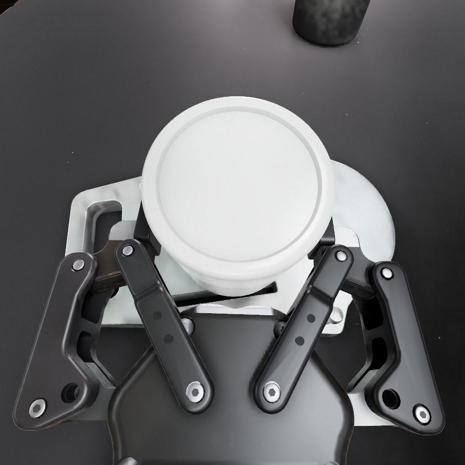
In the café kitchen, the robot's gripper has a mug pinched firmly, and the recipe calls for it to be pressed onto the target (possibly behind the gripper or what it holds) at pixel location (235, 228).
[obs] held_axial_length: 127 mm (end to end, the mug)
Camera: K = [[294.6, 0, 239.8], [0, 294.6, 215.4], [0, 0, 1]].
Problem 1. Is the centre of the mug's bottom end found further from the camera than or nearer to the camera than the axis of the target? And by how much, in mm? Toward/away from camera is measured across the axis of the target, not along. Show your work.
Leading end at (233, 239), target at (235, 228)
Gap along the axis ≈ 21.7 mm
Pushed straight on, it lands at (233, 249)
Its miss has a component of 20.3 px nearer to the camera
Scale that way ≈ 1.1 px/mm
Offset = 20.3 / 1.1 = 18.5 mm
Answer: nearer, 18.5 mm

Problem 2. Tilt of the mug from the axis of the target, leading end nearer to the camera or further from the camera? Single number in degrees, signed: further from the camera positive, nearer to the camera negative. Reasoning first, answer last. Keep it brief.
If it were straight, the mug would be seen about 23° from end-on
It's seen about 10° from end-on
Its top leans 23 - 10 = 13° nearer to the camera, so its leading end points further from the camera
Answer: 13

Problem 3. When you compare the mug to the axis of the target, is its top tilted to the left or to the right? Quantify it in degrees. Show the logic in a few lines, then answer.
Leading end at (233, 239)
50 mm back along its center line: (235, 225)
If it were straight, that would be at (234, 207)
The difference has a component of 1.1 px to the right
At about 1.65 px/mm, that's 1.1 / 1.65 = 0.7 mm
Its top leans asin(0.7 / 50) = 1° that way, so its leading end points to the left
Answer: right, 1 deg

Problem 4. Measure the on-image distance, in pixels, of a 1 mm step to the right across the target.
1.2

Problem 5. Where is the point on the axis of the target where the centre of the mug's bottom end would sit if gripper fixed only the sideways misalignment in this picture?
(235, 217)
